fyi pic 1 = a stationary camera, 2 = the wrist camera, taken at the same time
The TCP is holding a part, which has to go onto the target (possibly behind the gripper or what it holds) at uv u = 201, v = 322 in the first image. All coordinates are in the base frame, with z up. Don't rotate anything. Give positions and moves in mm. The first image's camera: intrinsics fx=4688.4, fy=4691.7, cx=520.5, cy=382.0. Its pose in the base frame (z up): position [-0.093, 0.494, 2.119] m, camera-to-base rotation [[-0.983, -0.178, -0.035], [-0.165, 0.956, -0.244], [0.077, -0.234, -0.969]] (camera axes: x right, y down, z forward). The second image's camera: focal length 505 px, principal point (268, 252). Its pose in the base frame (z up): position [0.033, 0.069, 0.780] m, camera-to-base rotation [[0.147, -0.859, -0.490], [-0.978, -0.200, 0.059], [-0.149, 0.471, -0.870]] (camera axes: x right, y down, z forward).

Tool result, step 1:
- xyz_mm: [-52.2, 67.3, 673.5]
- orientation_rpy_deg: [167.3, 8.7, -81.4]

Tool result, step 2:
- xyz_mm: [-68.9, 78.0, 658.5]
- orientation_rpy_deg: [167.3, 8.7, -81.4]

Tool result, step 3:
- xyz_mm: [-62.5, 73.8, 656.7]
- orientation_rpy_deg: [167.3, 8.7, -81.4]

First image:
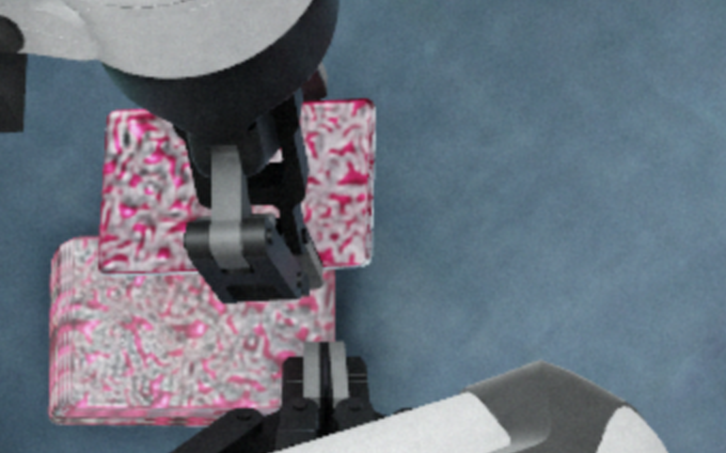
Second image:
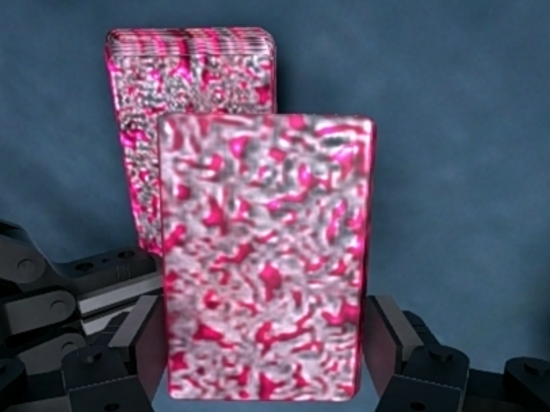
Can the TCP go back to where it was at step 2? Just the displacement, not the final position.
[-6.4, 4.2, 1.8]
